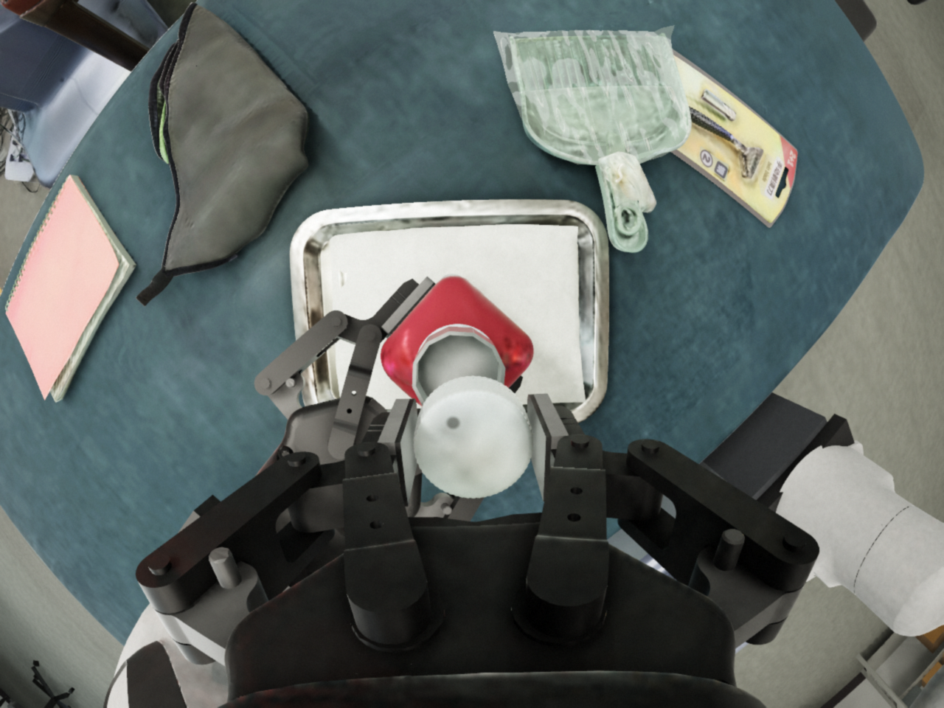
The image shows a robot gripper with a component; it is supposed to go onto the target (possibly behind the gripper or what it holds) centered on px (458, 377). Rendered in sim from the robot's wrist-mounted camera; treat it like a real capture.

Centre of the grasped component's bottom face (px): (472, 428)
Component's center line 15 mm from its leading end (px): (473, 445)
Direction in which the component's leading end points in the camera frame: [-0.03, -0.21, 0.98]
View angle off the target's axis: 14.4°
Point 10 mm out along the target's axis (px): (458, 384)
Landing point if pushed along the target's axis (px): (471, 423)
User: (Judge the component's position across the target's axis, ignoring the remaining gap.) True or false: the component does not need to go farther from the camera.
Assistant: True
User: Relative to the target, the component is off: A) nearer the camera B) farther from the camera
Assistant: B
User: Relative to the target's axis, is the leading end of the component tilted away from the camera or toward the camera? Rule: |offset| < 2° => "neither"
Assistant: neither
